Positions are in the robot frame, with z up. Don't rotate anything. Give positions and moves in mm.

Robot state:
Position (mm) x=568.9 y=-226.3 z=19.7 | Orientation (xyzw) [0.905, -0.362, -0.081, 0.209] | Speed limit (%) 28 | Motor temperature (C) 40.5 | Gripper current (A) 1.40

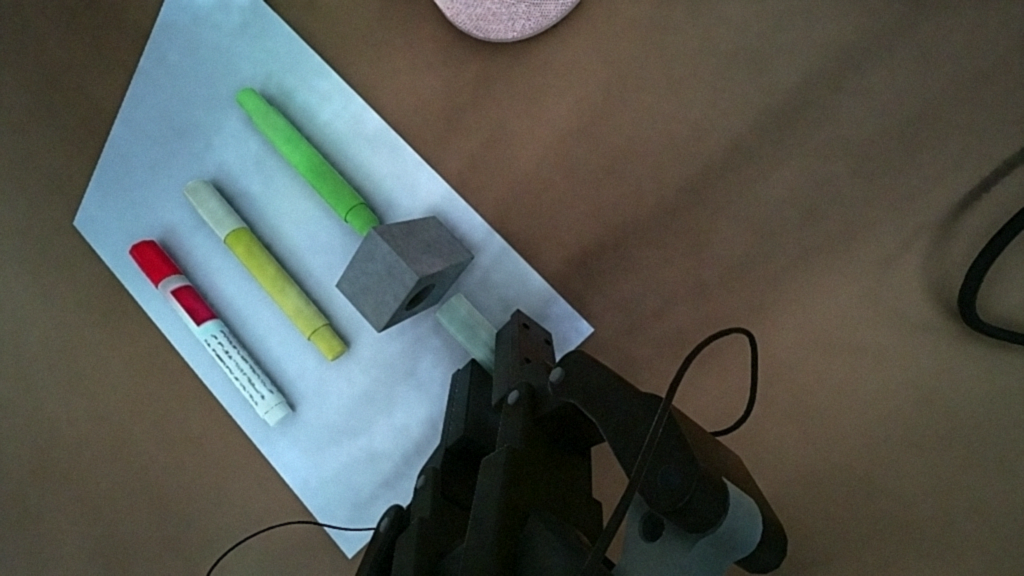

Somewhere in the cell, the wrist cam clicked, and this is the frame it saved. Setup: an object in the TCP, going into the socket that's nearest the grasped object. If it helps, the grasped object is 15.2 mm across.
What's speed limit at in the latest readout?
28%

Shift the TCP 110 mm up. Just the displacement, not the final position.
x=0.0 y=0.0 z=110.0
